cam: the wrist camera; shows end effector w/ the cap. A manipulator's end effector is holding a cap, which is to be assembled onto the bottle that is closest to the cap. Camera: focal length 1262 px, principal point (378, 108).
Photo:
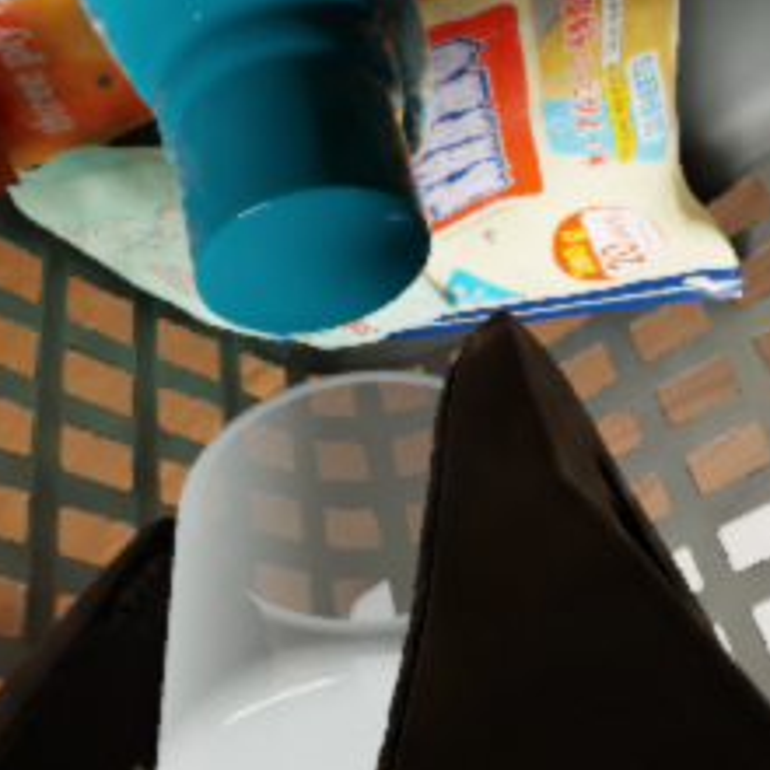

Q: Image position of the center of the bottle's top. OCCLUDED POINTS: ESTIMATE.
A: (316, 272)
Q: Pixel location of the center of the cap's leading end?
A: (369, 508)
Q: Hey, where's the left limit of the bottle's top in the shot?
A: (196, 299)
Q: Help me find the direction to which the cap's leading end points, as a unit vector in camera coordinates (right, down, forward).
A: [-0.08, -0.51, 0.86]
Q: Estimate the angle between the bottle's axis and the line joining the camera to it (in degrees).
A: 55
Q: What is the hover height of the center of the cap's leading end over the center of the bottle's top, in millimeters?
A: 29.7
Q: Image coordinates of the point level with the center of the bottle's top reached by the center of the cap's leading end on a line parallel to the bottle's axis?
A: (311, 240)
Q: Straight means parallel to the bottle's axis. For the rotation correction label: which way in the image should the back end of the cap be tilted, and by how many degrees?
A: Right, 5°
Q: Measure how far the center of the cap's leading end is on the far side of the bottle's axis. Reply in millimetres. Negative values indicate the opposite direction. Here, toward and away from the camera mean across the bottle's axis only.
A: -5.8
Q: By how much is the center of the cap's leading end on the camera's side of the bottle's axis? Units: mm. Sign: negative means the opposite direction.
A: 5.8
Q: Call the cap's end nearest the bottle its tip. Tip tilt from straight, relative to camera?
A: 17° away from the camera.
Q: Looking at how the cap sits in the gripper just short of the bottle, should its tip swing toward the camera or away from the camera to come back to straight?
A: Its tip should swing 17° toward the camera.
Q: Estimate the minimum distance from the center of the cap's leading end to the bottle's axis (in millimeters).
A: 5.8
